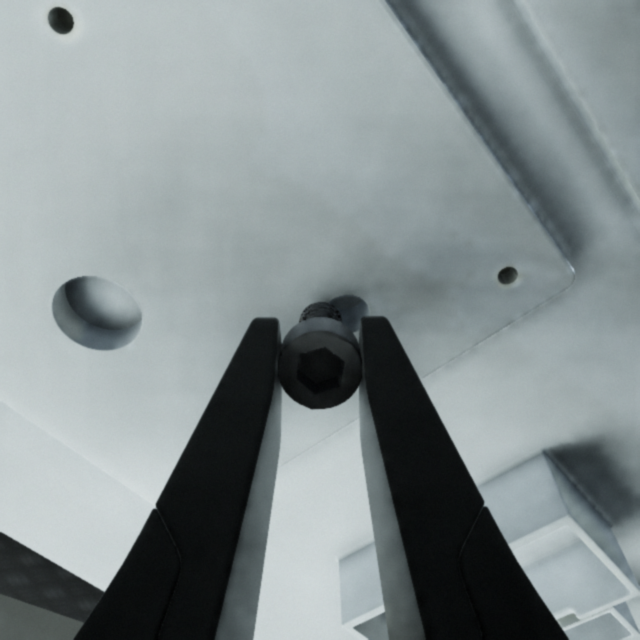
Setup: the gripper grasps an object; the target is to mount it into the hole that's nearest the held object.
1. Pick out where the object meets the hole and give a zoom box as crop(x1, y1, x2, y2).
crop(230, 270, 430, 470)
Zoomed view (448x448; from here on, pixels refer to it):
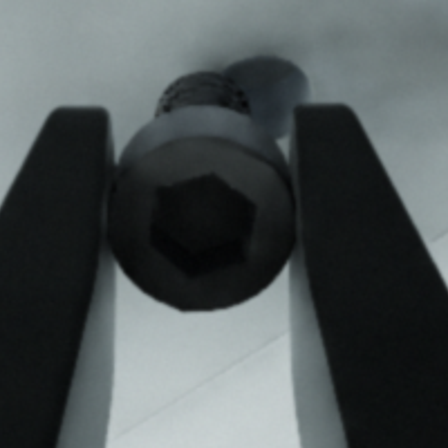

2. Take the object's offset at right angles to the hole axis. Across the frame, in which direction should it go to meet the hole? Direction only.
right

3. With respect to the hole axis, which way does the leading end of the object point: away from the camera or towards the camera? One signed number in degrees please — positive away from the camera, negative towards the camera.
18

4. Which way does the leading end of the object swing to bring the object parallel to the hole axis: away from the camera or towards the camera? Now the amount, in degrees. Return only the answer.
18° towards

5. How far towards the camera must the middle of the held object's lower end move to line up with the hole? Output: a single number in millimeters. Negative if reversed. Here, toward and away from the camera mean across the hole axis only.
-0.6
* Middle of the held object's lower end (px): (203, 116)
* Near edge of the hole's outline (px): (260, 56)
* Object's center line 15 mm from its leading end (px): (202, 168)
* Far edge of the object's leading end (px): (206, 162)
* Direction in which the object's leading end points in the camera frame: [0.00, -0.26, 0.97]
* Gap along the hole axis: 2.9 mm
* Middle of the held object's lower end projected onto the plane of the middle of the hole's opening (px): (202, 98)
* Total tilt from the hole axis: 18°
